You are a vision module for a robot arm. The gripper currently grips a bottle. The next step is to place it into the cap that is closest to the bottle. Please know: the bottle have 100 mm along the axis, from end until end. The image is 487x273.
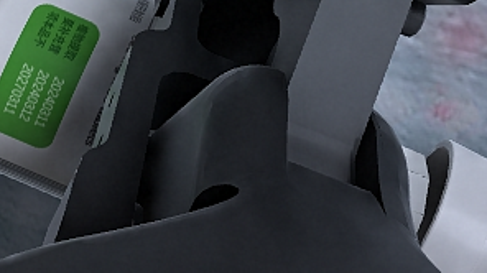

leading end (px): [393, 217]
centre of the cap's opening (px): [412, 214]
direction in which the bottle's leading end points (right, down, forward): [0.91, 0.40, 0.04]
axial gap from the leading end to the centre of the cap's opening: 3 mm
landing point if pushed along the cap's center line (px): [406, 224]
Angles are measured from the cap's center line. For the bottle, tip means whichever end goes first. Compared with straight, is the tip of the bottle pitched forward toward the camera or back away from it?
The tip is pitched back away from the camera.
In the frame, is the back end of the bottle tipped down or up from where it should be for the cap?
down
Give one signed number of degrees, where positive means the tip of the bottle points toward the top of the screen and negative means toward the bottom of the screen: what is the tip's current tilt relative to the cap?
4.1
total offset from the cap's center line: 3 mm
